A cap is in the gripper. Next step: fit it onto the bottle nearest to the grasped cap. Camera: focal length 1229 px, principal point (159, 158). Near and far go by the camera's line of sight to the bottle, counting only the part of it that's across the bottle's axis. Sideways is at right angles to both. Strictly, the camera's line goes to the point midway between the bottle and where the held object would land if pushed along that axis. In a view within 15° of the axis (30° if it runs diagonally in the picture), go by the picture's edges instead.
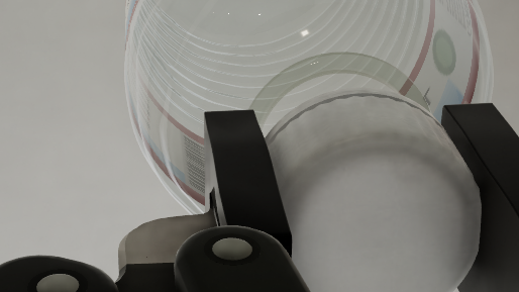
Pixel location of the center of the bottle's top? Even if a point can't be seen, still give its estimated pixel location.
(338, 149)

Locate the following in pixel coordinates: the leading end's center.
(353, 186)

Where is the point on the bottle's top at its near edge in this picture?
(300, 63)

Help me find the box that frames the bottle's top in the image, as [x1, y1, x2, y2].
[239, 54, 437, 238]

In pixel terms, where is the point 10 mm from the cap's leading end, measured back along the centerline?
(367, 218)

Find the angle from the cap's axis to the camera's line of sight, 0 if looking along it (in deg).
26.1°

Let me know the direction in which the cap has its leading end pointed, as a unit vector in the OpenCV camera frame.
[-0.03, -0.38, 0.92]

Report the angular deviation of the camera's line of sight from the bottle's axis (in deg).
23.1°

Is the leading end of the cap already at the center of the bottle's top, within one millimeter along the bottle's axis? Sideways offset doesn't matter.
no

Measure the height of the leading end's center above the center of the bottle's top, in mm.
18.1 mm

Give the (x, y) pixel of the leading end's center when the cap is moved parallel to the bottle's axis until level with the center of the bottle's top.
(333, 139)

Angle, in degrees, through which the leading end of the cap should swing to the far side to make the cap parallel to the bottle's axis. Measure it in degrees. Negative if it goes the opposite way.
1.1

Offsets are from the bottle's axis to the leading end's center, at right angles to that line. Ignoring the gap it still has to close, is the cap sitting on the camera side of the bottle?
Yes
